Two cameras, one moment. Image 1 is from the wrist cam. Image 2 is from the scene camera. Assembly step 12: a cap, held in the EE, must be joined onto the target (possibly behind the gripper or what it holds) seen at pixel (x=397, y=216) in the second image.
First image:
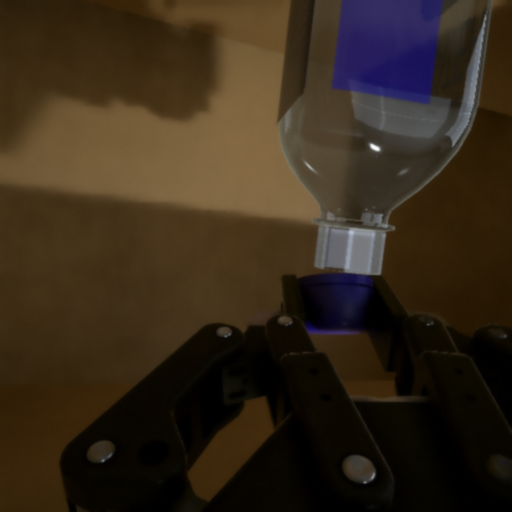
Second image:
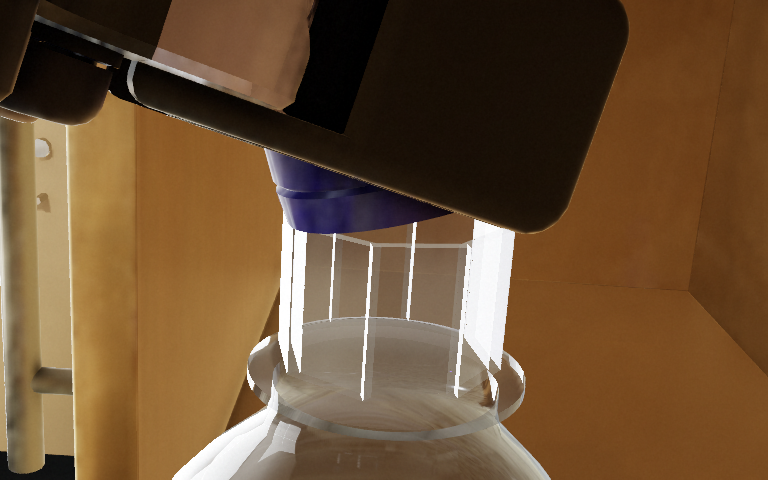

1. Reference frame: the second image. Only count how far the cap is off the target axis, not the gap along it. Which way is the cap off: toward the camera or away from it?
Toward the camera, 3.9 mm.
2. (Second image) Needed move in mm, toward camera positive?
-3.9 mm
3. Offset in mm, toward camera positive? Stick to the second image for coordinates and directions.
3.9 mm
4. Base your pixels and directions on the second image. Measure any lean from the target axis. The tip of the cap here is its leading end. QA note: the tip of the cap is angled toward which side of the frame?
Right
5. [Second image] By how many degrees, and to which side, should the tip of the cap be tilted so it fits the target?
18.3° to the left
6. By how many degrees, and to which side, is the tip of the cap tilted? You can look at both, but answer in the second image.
18.3° to the right
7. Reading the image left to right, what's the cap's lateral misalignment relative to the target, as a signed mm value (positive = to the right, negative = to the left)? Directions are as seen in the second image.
+3.1 mm
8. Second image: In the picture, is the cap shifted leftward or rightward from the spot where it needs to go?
It's shifted rightward.
